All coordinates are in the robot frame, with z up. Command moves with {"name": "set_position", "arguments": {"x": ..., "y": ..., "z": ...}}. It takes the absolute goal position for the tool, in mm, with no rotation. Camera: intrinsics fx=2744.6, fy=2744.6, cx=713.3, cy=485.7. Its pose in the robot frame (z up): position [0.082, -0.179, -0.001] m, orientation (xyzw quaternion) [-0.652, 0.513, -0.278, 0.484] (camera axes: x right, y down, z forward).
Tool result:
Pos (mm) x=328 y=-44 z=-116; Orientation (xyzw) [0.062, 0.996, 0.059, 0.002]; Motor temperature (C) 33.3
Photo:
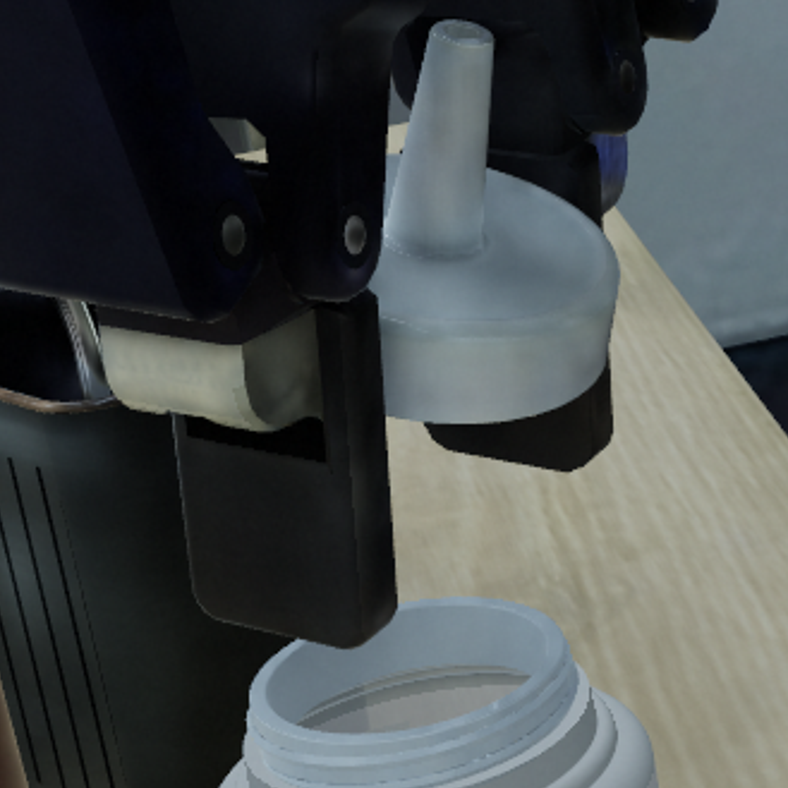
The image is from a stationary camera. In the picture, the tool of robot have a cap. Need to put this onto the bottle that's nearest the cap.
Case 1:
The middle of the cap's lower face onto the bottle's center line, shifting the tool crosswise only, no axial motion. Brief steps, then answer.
Now at x=328 y=-44 z=-116
Move by x=-13 y=2 z=0
x: 328 - 13 = 315
y: -44 + 2 = -42
z: -116 + 0 = -116
Answer: {"name": "set_position", "arguments": {"x": 315, "y": -42, "z": -116}}
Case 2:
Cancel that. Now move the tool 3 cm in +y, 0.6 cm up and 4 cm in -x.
{"name": "set_position", "arguments": {"x": 288, "y": -14, "z": -110}}
